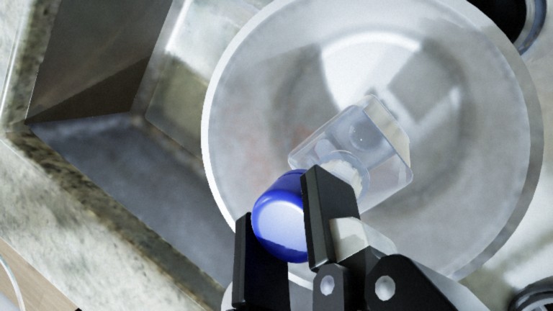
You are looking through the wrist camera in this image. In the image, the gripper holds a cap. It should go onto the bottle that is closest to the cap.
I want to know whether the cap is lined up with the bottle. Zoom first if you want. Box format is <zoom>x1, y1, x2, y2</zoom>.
<zoom>240, 110, 390, 260</zoom>
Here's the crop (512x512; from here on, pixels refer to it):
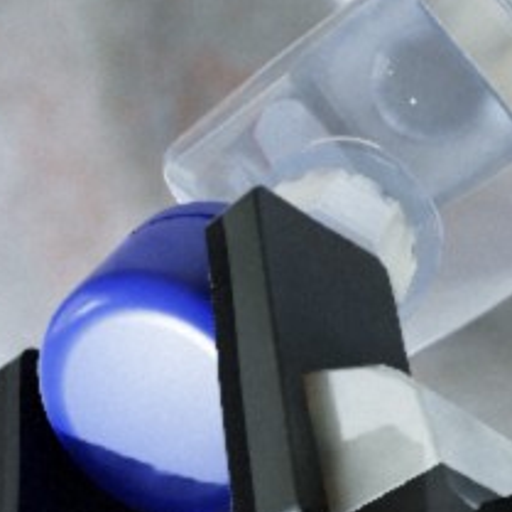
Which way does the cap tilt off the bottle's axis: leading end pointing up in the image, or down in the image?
Up
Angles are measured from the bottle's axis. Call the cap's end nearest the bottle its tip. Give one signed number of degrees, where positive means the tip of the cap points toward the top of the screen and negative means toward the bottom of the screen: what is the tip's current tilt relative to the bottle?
7
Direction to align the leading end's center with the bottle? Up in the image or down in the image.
Down
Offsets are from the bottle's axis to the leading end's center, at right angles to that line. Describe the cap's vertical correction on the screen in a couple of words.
Move it down
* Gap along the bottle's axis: 25.2 mm
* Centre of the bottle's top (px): (308, 287)
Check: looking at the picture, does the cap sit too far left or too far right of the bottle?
Too far left
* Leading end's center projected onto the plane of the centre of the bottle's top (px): (271, 258)
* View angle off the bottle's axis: 22 deg
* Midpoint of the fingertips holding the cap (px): (182, 315)
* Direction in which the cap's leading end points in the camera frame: [0.43, -0.33, 0.84]
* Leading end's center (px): (225, 320)
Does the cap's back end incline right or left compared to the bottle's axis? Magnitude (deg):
Left, 6 deg
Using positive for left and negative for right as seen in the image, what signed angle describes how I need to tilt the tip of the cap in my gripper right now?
6°
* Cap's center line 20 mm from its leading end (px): (160, 403)
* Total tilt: 9 deg
